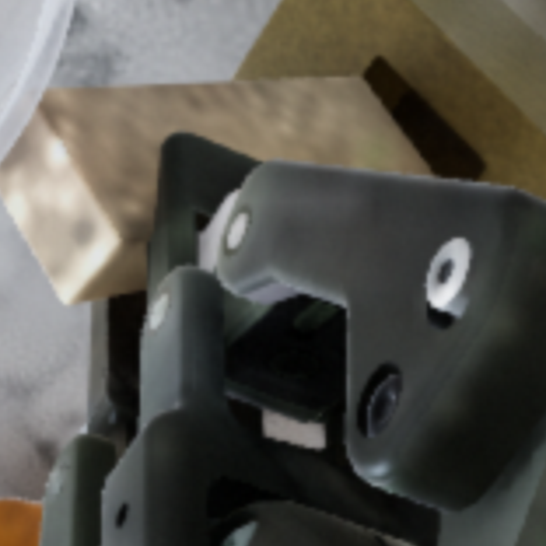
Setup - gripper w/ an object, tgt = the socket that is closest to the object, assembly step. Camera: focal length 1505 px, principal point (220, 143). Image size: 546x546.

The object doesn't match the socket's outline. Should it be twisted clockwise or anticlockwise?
anticlockwise

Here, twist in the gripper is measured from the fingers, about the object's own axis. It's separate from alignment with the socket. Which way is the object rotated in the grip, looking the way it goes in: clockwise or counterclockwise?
clockwise

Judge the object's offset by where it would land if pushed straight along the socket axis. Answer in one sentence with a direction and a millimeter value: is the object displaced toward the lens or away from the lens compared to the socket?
It is displaced 2.2 mm away from the lens.

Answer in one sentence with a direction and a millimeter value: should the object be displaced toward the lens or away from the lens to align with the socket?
It should be displaced 2.2 mm toward the lens.

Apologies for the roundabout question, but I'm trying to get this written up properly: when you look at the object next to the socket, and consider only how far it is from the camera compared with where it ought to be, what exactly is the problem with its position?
It's too far from the camera

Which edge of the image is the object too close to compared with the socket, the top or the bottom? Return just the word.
bottom

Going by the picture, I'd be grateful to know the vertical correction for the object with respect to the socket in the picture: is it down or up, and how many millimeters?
Up, 1.8 mm

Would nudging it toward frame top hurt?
No
